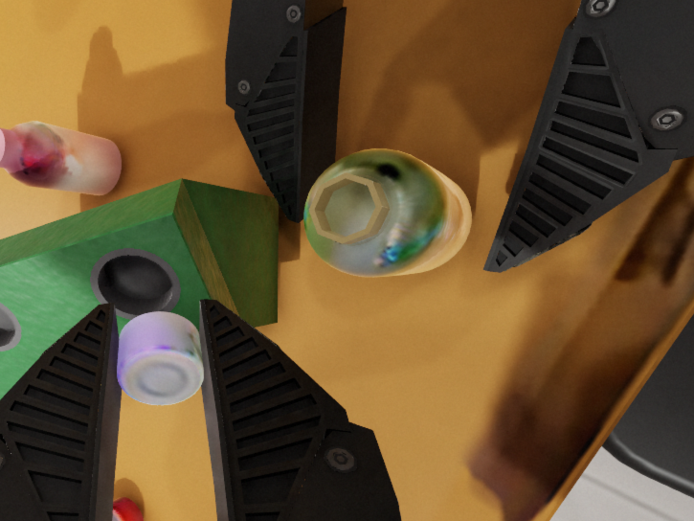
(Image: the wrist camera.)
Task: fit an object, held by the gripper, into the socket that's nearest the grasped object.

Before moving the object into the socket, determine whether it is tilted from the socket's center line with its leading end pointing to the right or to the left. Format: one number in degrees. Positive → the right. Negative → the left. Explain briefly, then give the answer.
Leading end at (159, 339)
10 mm back along its center line: (159, 365)
If it were straight, that would be at (153, 365)
The difference has a component of 6.0 px to the right
At about 3.7 px/mm, that's 6.0 / 3.7 = 1.6 mm
Its rear end leans asin(1.6 / 10) = 9° that way, so its leading end points to the left
Answer: -9
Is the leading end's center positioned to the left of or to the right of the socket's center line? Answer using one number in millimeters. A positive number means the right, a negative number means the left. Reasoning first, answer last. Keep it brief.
Leading end at (159, 339), socket at (134, 286)
Gap along the axis ≈ 27.3 mm
Pushed straight in, it lands at (171, 281)
Its miss has a component of 34.7 px to the right
Scale that way ≈ 3.01 px/mm
Offset = 34.7 / 3.01 = 11.5 mm
Answer: 11.5
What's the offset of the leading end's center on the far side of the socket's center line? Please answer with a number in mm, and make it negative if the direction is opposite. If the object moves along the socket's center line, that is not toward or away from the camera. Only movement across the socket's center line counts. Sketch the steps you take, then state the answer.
Leading end at (159, 339), socket at (134, 286)
Gap along the axis ≈ 27.3 mm
Pushed straight in, it lands at (171, 281)
Its miss has a component of 14.1 px nearer to the camera
Scale that way ≈ 2.33 px/mm
Offset = 14.1 / 2.33 = 6.1 mm
Answer: -6.1
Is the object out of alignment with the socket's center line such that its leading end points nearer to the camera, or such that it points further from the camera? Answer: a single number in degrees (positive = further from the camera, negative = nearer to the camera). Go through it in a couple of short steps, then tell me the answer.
Leading end at (159, 339)
10 mm back along its center line: (159, 365)
If it were straight, that would be at (153, 365)
The difference has a component of 1.2 px nearer to the camera
At about 2.49 px/mm, that's 1.2 / 2.49 = 0.5 mm
Its rear end leans asin(0.5 / 10) = 3° that way, so its leading end points further from the camera
Answer: 3
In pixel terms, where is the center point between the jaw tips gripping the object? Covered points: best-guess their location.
(159, 340)
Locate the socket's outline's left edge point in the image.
(98, 277)
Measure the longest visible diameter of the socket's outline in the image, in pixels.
76
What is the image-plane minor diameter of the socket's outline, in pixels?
58
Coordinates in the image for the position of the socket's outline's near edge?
(141, 256)
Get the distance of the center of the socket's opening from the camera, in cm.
16.8 cm
